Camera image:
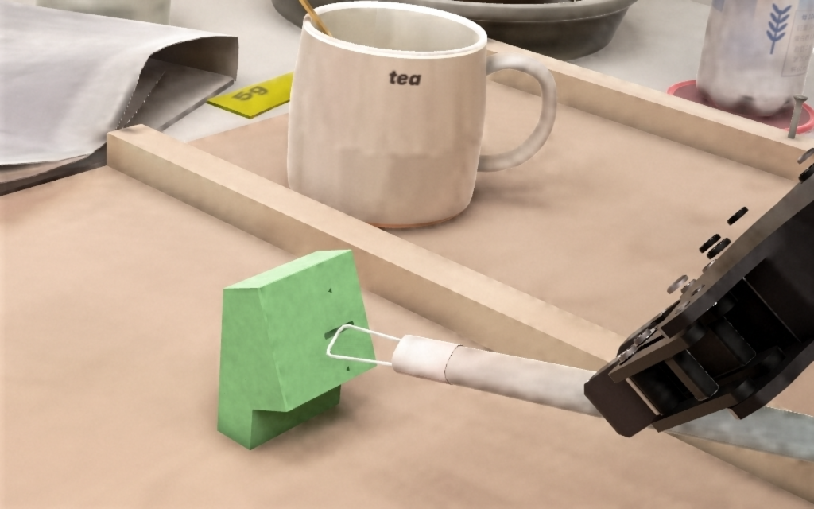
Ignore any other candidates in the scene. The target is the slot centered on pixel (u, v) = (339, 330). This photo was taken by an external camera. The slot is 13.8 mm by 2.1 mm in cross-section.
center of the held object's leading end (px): [332, 339]
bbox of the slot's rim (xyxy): [323, 320, 354, 340]
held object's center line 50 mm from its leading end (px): [461, 366]
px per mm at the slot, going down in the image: 3.2
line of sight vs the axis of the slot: 45.1°
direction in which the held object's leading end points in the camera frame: [-0.79, -0.12, 0.61]
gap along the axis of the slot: 1.3 mm
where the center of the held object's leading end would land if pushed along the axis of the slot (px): [329, 339]
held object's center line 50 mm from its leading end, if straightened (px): [454, 341]

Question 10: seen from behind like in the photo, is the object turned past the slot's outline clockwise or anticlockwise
anticlockwise

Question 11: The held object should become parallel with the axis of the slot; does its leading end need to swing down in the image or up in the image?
down

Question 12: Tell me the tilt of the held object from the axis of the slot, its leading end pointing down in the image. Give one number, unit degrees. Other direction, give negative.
-8.2

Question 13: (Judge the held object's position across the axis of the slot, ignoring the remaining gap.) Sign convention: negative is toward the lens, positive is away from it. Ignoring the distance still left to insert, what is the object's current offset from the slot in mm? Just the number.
-4.2

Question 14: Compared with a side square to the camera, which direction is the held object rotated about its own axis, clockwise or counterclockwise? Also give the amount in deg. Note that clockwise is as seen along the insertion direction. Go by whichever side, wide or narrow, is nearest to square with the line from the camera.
clockwise, 27.5°

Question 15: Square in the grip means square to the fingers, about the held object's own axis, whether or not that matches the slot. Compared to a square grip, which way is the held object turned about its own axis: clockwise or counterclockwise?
counterclockwise

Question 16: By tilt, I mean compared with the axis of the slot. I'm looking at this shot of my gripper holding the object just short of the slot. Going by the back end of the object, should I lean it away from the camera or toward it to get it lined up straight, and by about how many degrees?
Toward the camera, 4.7°
